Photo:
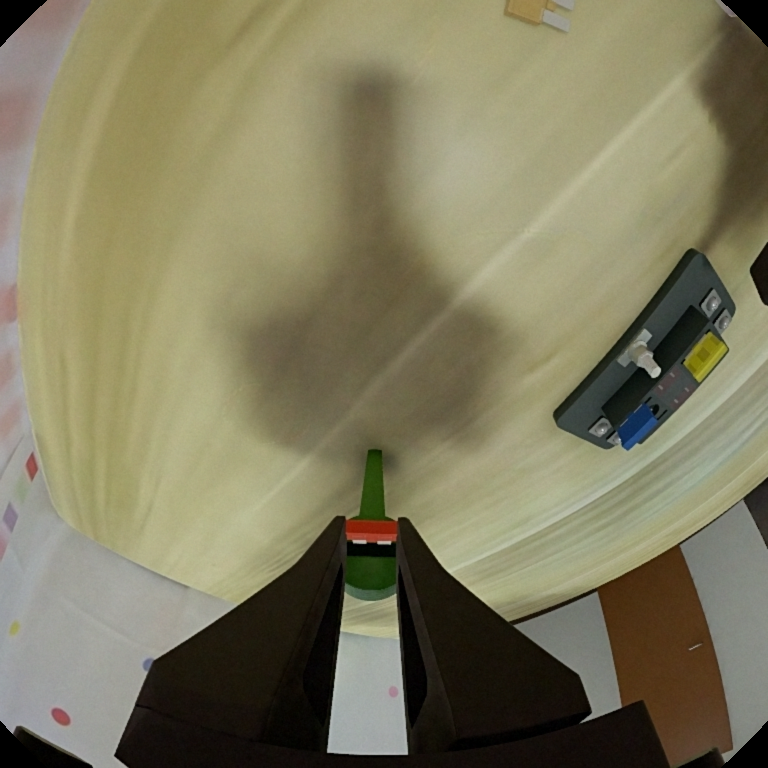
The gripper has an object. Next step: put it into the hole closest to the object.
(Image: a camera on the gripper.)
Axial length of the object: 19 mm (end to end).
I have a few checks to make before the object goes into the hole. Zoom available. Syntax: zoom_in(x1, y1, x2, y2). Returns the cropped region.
zoom_in(320, 500, 440, 620)
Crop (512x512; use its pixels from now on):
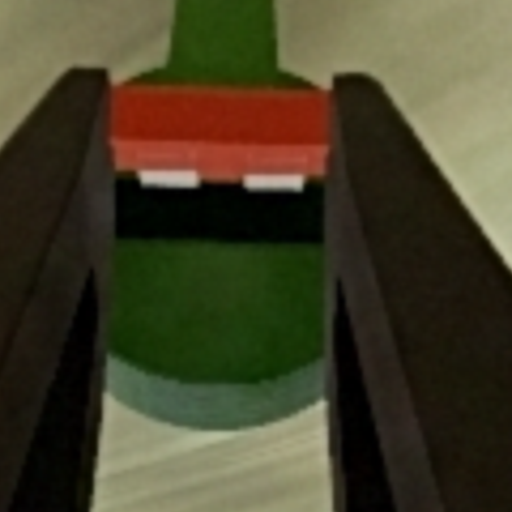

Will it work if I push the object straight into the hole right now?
No. Tilt the object's rear end 10° farther from the camera, pivoting on its leading end. Then push it straight in.
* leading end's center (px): (221, 184)
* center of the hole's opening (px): (217, 212)
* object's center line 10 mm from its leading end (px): (220, 151)
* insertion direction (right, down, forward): [-0.02, 0.78, 0.62]
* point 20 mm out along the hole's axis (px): (214, 107)
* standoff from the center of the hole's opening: 0.0063 m
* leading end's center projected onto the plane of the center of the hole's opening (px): (222, 214)
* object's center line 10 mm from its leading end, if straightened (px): (220, 131)
